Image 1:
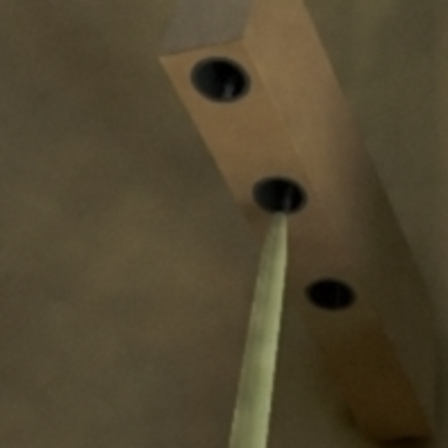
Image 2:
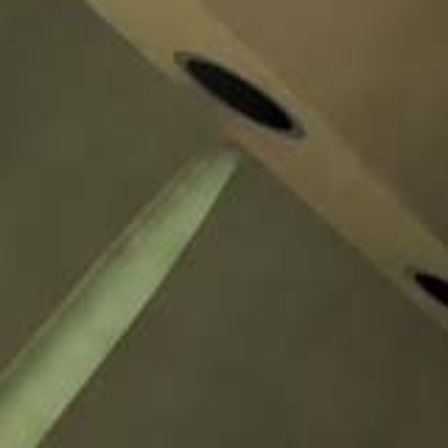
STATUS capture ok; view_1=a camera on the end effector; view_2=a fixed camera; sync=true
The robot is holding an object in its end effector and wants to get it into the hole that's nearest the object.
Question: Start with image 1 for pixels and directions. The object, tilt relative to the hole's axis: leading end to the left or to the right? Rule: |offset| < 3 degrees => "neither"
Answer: neither
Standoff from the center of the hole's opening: 0.35 cm
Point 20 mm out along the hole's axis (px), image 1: [267, 265]
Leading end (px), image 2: [231, 144]

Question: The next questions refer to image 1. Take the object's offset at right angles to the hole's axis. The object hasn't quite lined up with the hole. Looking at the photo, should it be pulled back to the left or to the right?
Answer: It should be pulled back to the left.

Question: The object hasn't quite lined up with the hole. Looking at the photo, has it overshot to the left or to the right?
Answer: It has overshot to the right.

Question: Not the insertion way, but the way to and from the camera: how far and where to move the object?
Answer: 2.5 mm closer to the camera

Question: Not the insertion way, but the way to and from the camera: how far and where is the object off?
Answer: 2.5 mm too far from the camera
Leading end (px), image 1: [279, 215]
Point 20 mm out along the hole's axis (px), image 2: [112, 295]
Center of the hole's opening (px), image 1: [279, 196]
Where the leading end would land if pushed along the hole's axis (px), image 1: [281, 203]

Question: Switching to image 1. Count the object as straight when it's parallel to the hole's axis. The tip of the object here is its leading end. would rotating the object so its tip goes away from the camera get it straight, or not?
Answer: no

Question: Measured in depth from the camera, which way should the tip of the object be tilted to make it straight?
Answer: Toward the camera
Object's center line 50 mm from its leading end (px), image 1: [259, 360]
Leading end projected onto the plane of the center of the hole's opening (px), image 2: [252, 110]
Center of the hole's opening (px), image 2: [239, 95]
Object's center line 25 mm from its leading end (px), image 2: [57, 360]

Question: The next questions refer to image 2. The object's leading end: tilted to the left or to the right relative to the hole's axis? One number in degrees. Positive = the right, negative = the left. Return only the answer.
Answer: 5.8

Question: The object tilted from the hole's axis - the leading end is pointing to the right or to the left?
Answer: Right
